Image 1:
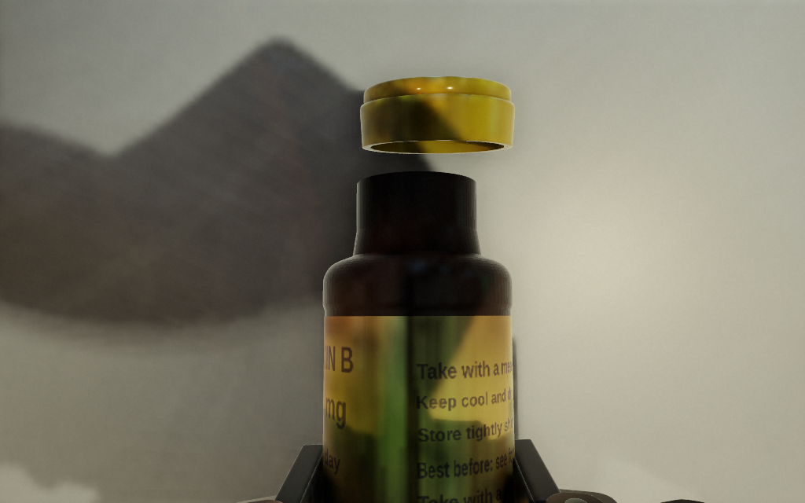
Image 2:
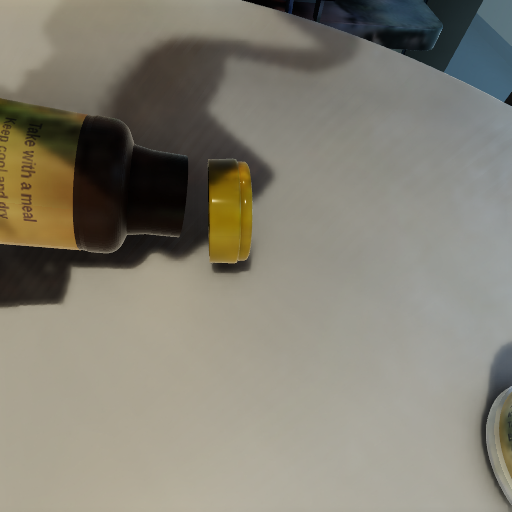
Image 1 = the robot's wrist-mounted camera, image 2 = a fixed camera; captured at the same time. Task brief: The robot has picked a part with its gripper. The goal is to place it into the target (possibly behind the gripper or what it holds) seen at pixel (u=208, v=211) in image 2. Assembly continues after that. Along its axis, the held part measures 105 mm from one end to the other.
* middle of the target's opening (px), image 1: [436, 147]
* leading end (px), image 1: [416, 185]
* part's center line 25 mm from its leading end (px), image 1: [417, 278]
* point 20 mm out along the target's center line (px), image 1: [436, 221]
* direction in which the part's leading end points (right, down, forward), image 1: [0.00, -0.99, 0.11]
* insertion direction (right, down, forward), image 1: [0.00, -1.00, -0.08]
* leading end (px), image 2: [182, 197]
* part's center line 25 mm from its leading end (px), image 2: [115, 188]
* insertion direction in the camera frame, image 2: [0.99, -0.02, 0.14]
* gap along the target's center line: 10.3 mm
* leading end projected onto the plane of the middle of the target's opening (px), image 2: [208, 197]
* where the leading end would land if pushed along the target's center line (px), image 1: [416, 147]

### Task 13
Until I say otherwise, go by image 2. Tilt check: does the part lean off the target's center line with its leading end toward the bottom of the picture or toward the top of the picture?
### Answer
down

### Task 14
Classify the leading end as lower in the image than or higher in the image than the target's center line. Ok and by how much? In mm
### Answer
5.8 mm higher

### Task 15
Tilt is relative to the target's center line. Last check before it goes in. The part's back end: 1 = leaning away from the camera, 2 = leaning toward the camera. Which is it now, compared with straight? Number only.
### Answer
2

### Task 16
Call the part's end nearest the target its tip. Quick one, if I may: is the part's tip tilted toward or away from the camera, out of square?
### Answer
Away

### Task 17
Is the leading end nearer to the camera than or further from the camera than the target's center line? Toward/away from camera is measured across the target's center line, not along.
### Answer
further

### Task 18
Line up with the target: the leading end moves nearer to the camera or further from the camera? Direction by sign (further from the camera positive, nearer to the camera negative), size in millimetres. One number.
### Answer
-1.7
